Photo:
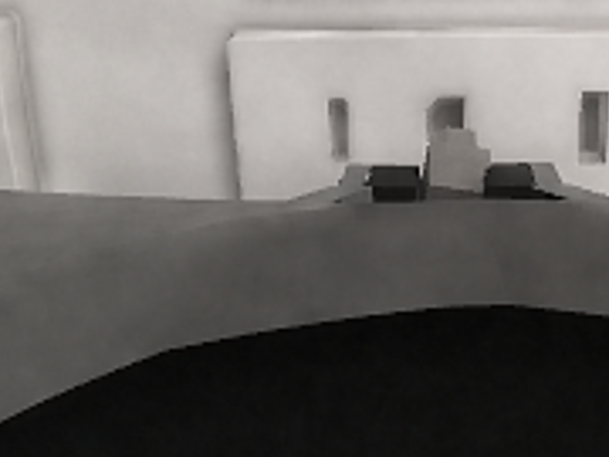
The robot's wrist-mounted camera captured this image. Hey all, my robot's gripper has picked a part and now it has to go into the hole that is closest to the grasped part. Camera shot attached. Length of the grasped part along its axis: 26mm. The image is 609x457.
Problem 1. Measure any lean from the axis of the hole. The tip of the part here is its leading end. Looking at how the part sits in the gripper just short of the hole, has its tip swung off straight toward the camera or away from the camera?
Its tip has swung 12.2° toward the camera.

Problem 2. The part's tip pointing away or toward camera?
toward

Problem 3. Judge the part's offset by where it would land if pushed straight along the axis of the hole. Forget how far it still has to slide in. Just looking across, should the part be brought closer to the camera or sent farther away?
farther away

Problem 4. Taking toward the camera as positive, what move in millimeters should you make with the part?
-2 mm

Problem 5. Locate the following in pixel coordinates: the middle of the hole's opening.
(446, 132)

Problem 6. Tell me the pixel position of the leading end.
(449, 160)

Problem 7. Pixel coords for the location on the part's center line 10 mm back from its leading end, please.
(449, 186)

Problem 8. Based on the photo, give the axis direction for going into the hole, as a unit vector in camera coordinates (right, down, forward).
[0.01, -0.23, 0.97]

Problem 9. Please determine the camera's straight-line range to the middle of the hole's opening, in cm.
19.0 cm

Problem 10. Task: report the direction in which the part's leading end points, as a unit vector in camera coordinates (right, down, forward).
[0.02, -0.44, 0.90]

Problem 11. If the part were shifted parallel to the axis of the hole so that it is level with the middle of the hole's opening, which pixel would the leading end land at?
(446, 125)
